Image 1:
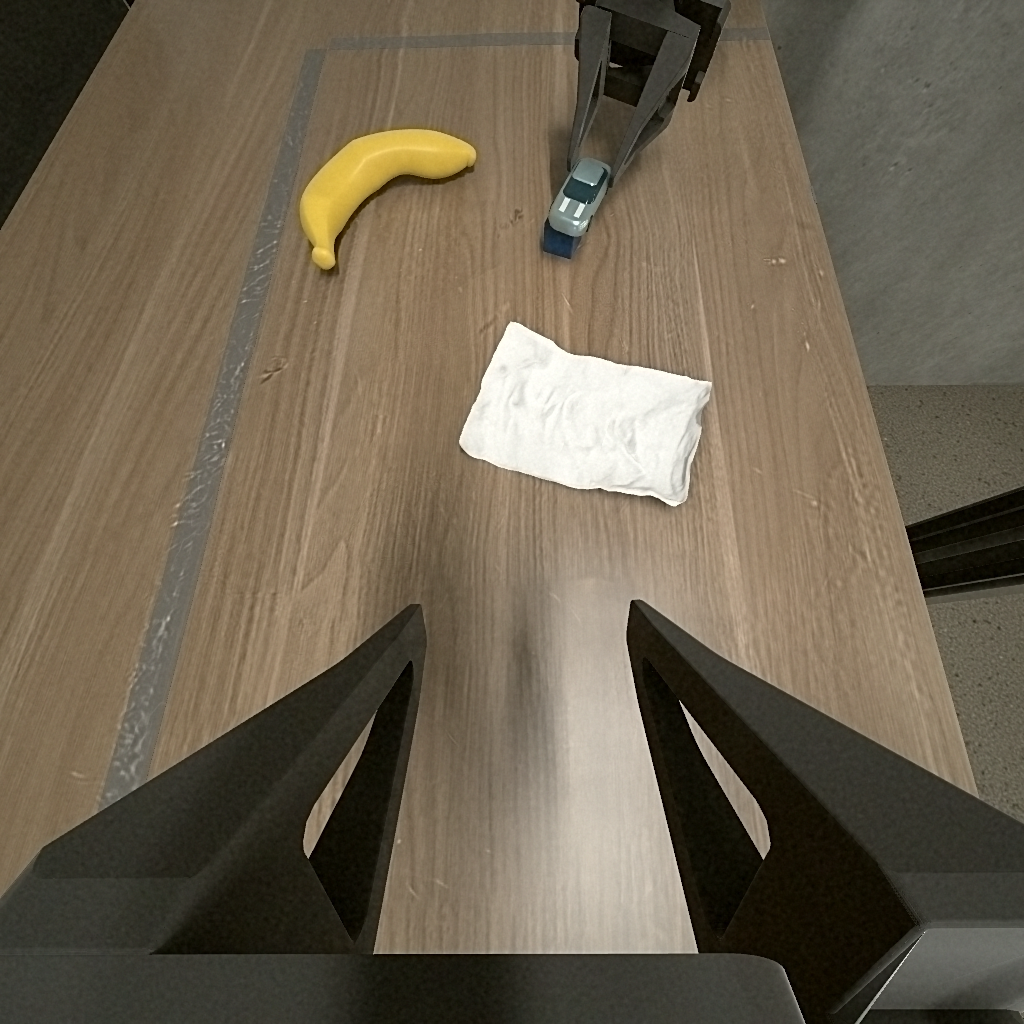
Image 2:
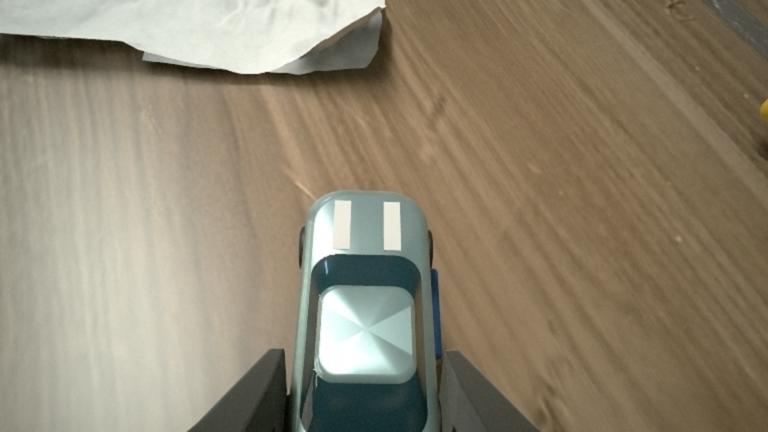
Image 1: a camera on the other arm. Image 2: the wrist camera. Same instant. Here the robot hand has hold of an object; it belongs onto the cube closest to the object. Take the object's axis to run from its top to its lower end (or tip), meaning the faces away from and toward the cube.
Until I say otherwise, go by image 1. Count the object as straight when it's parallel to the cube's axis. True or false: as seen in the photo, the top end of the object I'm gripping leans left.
False
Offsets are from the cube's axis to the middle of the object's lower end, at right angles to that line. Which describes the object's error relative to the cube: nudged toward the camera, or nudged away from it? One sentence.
It's nudged away from the camera.
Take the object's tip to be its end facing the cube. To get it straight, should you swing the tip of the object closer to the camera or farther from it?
closer
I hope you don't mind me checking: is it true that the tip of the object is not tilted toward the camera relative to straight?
Yes
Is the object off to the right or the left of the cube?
It's off to the right.
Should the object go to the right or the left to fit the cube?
It should go to the left.
